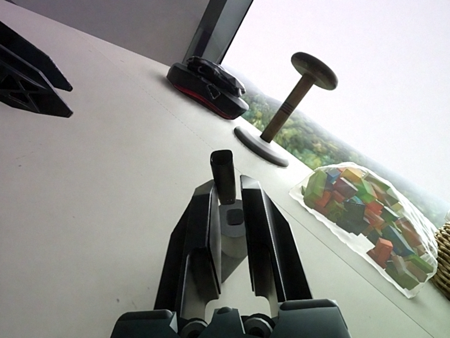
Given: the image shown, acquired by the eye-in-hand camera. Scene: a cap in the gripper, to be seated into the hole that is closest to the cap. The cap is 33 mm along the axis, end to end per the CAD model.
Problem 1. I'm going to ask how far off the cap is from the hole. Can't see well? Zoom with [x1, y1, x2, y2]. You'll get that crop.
[160, 150, 260, 250]
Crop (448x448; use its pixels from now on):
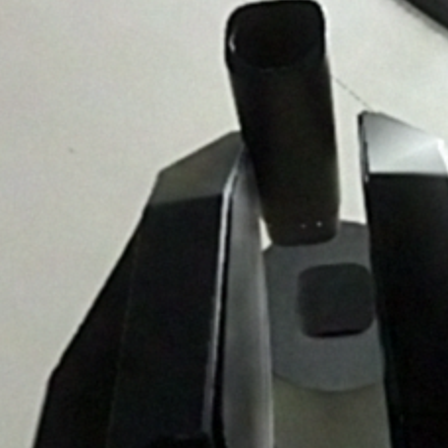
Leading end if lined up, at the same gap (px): [327, 230]
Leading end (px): [303, 215]
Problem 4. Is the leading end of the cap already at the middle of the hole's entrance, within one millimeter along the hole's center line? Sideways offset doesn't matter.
No
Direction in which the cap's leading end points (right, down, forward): [0.09, 0.65, 0.75]
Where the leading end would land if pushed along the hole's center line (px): [312, 284]
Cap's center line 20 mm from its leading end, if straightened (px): [290, 113]
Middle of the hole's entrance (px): [334, 299]
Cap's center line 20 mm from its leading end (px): [288, 116]
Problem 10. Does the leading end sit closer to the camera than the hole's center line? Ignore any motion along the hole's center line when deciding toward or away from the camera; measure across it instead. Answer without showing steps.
No
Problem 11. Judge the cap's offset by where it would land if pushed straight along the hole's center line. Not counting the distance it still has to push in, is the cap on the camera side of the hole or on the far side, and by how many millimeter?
On the far side, 2.7 mm.
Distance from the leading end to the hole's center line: 3.9 mm
